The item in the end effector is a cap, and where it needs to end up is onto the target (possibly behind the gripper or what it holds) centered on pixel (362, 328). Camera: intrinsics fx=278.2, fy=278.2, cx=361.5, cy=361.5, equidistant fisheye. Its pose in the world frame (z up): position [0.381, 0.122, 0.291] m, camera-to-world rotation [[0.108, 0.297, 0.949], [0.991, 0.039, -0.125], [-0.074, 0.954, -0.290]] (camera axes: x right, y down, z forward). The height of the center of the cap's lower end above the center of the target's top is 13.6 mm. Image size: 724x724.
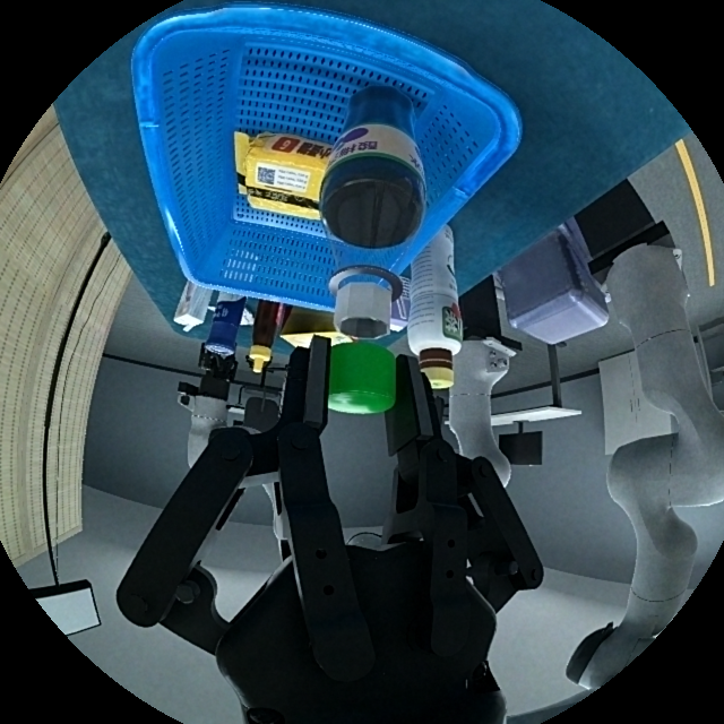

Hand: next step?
Swing the cap's rear end 8.9° farther from the camera, pivoting on its leading end. Shift the cap 2 mm closer to the camera. Then slide it straight on.

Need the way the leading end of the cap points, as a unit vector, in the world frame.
[0.15, -0.04, -0.99]

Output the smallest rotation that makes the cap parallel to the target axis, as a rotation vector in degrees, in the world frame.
[2, 9, 0]

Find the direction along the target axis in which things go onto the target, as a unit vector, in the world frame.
[0.00, 0.00, -1.00]

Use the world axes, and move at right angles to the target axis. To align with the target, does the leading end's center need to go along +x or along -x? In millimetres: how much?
-x, 2 mm

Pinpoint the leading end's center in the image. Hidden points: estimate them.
[358, 360]

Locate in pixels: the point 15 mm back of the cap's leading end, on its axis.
[356, 394]

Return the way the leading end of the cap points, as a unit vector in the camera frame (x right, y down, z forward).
[0.05, -0.90, 0.43]

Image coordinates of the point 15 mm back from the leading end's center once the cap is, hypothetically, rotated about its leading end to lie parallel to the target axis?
[355, 395]

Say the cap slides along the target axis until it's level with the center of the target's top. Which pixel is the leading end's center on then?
[361, 330]

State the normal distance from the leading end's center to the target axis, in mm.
2 mm
